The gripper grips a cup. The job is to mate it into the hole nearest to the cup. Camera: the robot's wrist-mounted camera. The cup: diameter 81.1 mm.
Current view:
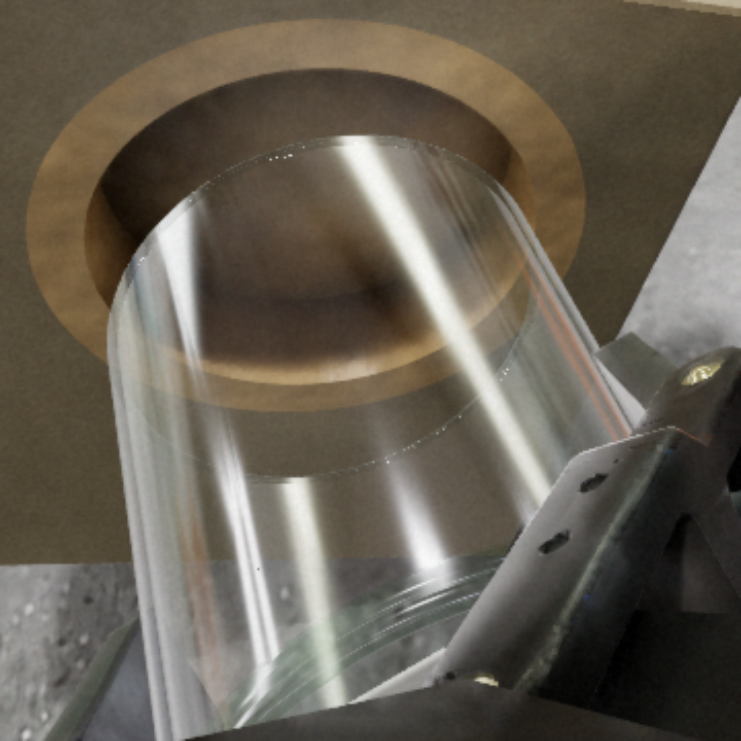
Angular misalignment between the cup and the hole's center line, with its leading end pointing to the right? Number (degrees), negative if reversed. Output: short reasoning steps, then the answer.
Leading end at (333, 320)
50 mm back along its center line: (405, 527)
If it were straight, that would be at (357, 570)
The difference has a component of 50.4 px to the right
At about 6.61 px/mm, that's 50.4 / 6.61 = 7.6 mm
Its back end leans asin(7.6 / 50) = 9° that way, so its leading end points to the left
Final answer: -9

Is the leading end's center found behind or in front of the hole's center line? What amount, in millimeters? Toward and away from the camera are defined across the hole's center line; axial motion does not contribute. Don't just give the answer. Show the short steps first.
Leading end at (333, 320), hole at (318, 246)
Gap along the axis ≈ 8.9 mm
Pushed straight in, it lands at (330, 285)
Its miss has a component of 39.5 px away from the viewer
Scale that way ≈ 3.6 px/mm
Offset = 39.5 / 3.6 = 11.0 mm
Final answer: 11.0 mm behind

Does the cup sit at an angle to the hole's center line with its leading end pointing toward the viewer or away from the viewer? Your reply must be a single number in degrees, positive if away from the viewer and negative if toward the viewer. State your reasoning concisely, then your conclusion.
If it were straight, the cup would be seen about 50° from end-on
It's seen about 41° from end-on
Its back end leans 50 - 41 = 9° toward the viewer, so its leading end points away from the viewer
Final answer: 9

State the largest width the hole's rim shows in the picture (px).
453

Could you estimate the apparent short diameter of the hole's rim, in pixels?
313

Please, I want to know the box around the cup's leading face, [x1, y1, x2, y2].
[106, 131, 535, 478]

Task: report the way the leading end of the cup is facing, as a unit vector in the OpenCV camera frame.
[-0.31, -0.51, 0.80]

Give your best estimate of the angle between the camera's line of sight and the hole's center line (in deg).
46
